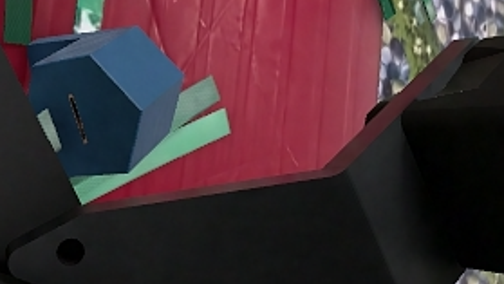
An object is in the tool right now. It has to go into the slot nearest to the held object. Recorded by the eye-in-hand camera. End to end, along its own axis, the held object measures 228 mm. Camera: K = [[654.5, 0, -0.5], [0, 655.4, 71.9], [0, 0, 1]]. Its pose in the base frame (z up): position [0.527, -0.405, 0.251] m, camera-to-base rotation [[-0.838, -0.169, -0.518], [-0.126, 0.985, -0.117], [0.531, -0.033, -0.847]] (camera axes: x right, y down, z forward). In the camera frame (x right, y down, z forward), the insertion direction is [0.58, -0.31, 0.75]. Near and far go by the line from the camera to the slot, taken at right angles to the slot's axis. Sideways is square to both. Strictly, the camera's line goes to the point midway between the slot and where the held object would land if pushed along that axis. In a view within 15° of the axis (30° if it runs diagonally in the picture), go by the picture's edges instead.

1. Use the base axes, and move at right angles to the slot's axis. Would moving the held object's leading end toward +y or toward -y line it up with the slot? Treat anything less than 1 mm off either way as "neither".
neither

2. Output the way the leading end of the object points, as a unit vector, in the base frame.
[-0.83, -0.46, -0.31]

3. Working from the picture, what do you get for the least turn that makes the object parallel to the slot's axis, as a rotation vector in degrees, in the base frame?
[0, -1, 1]

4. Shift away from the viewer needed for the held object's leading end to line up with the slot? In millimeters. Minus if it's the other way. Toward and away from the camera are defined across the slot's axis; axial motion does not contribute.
-3.1

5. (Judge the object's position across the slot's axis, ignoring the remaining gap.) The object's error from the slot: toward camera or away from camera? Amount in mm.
Away from camera, 3.1 mm.

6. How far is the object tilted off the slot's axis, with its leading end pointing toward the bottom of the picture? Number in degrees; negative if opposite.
1

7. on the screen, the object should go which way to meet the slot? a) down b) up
a
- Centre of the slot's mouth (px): [78, 119]
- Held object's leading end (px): [54, 128]
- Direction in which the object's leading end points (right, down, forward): [0.59, -0.30, 0.75]
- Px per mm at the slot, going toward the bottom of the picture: 2.7
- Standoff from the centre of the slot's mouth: 10.6 mm
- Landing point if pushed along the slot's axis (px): [69, 117]
